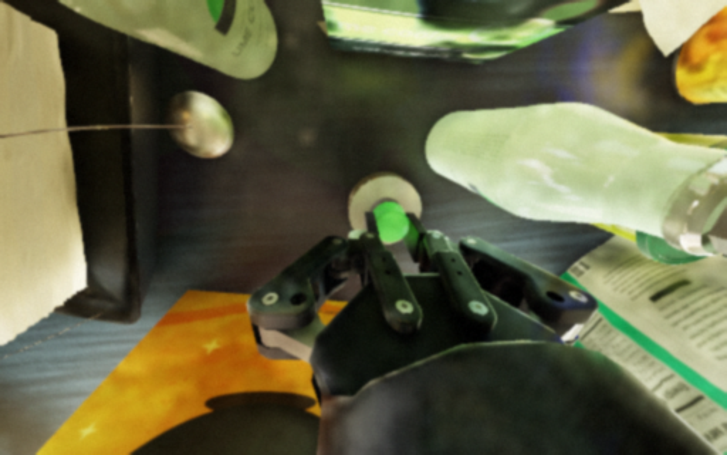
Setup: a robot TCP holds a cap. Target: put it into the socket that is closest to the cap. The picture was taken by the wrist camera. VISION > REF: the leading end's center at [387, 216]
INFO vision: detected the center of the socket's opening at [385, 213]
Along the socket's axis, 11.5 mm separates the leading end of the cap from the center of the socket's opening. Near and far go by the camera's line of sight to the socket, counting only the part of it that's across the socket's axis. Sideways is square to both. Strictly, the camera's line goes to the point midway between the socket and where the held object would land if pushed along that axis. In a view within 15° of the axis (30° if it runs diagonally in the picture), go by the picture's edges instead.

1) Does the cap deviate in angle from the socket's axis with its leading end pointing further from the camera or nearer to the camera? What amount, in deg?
nearer, 2°

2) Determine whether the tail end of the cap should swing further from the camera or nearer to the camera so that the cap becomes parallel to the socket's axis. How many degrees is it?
nearer, 2°

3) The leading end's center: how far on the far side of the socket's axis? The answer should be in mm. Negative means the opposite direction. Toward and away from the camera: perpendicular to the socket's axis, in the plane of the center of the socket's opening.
-1.6

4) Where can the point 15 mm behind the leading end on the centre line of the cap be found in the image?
[391, 225]

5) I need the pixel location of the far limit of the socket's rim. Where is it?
[391, 225]

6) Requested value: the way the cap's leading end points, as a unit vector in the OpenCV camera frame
[-0.08, -0.47, 0.88]

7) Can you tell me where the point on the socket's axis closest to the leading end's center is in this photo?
[388, 218]
